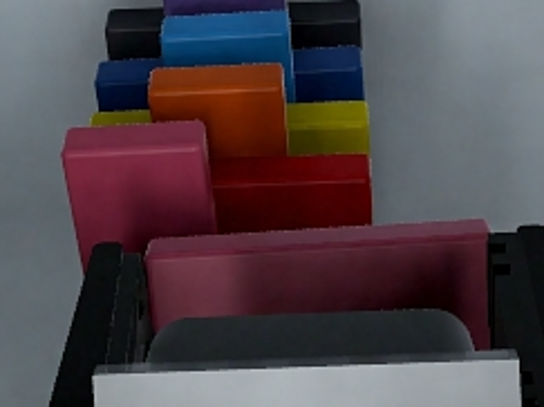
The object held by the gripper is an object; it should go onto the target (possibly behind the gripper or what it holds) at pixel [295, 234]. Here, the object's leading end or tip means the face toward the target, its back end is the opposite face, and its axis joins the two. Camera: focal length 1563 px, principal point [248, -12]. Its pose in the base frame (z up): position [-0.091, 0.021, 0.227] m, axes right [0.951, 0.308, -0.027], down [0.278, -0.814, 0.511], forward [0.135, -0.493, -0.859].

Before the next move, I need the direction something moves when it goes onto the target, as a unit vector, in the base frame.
[0.00, 0.00, -1.00]
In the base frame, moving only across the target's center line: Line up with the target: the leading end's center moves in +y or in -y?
-y
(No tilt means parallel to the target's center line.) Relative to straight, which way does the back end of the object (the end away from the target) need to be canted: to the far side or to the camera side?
Far side
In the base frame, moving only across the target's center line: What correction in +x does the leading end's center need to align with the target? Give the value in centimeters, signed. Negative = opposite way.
0.0
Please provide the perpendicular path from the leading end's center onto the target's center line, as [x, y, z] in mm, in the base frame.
[0.5, -12.2, 0.0]
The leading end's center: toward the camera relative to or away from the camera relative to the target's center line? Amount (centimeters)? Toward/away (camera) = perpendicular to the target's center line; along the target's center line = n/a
Toward, 1.2 cm
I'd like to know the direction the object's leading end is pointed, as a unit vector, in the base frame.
[0.12, -0.31, -0.94]
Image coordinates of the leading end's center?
[322, 299]
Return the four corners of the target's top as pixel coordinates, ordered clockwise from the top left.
[211, 183], [373, 177], [376, 284], [221, 289]
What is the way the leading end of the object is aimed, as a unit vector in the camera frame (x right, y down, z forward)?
[0.04, -0.19, 0.98]
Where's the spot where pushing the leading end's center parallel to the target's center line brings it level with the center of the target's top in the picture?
[320, 170]
